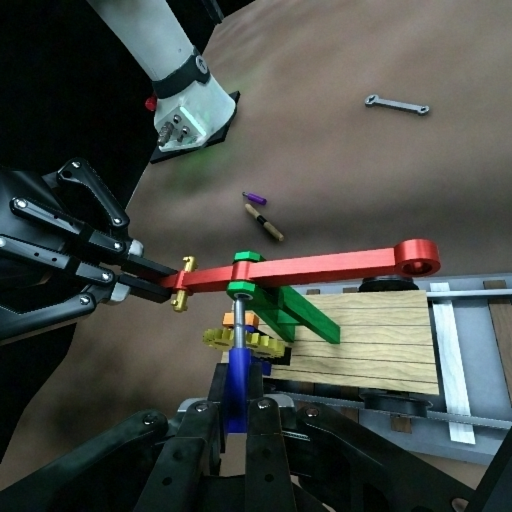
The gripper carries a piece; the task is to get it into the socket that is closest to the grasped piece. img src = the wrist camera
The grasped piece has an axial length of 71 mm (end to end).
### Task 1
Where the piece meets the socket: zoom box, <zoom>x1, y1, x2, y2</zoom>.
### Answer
<zoom>200, 270, 300, 370</zoom>
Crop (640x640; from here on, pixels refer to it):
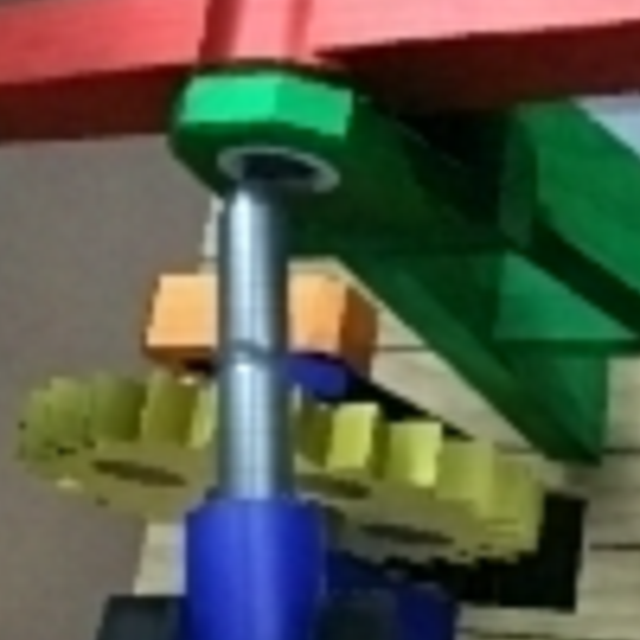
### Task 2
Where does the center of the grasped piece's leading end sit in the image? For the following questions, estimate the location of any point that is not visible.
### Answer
(252, 185)
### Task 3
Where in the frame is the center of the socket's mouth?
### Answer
(277, 168)
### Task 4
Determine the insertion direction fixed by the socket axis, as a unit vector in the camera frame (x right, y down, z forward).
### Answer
[0.15, -0.87, 0.47]
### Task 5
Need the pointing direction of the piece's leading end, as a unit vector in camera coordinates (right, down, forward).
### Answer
[-0.04, -0.85, 0.53]
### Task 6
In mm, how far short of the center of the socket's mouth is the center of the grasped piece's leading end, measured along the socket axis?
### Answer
1.5 mm
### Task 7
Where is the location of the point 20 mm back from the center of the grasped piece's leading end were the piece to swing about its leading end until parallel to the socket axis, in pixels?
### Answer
(214, 390)
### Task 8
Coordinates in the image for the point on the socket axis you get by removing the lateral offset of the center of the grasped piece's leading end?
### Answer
(275, 182)
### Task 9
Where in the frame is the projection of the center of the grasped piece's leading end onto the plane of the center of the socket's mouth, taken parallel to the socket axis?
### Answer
(255, 171)
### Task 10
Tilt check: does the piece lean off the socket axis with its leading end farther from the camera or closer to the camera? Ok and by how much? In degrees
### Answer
5° farther
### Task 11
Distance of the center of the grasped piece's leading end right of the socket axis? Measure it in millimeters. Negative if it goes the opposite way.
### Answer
-2.1
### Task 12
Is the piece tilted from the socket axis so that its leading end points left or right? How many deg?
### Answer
10° left
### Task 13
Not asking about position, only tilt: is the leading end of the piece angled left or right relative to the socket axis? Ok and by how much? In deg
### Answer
10° left
